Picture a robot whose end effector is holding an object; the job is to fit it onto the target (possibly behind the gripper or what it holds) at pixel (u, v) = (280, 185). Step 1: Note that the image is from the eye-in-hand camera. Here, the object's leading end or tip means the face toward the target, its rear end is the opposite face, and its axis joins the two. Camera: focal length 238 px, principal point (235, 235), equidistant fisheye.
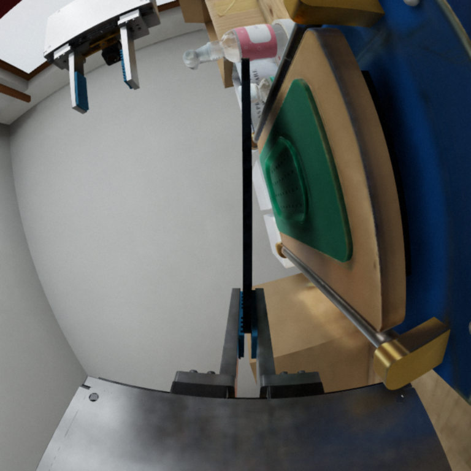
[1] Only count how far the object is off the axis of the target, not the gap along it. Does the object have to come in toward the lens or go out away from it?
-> out

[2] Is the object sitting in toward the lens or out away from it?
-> in

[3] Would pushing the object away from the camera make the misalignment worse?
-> No

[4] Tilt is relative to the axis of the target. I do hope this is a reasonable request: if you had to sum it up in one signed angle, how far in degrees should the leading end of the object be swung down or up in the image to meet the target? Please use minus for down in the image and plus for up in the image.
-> +14°

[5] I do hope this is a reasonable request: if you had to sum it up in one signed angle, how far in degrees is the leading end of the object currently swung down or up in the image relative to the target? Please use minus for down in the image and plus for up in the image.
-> -14°

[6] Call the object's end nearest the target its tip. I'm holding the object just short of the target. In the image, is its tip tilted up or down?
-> Down

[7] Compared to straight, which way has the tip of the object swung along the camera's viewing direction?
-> Toward the camera

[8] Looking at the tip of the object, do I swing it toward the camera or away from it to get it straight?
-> Away
